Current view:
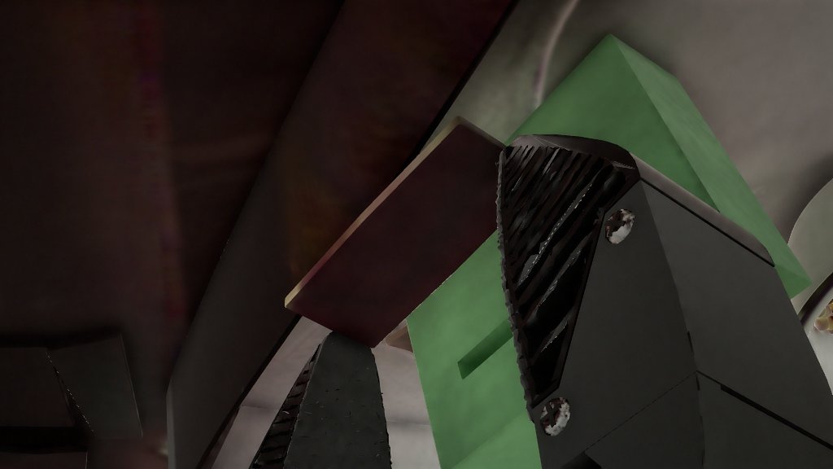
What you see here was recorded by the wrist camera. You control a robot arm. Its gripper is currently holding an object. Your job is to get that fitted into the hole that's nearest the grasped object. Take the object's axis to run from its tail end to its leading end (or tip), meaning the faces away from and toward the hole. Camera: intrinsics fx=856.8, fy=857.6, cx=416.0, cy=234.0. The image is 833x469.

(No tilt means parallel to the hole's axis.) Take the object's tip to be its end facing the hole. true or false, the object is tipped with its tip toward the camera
true
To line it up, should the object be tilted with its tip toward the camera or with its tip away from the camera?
Tilt it 8° with its tip away from the camera.
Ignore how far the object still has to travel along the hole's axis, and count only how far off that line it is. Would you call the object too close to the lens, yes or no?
Yes
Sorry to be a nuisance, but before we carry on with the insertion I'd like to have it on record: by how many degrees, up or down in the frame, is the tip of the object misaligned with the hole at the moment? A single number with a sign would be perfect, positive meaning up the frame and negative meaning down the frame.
-7°
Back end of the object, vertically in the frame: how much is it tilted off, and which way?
7°, up
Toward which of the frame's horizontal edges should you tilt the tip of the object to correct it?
Toward the top edge
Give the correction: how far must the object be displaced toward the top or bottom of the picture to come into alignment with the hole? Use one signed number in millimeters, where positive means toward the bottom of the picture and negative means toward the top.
-1.4 mm
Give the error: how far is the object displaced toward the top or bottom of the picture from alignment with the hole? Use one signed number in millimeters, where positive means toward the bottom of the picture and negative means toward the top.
+1.4 mm
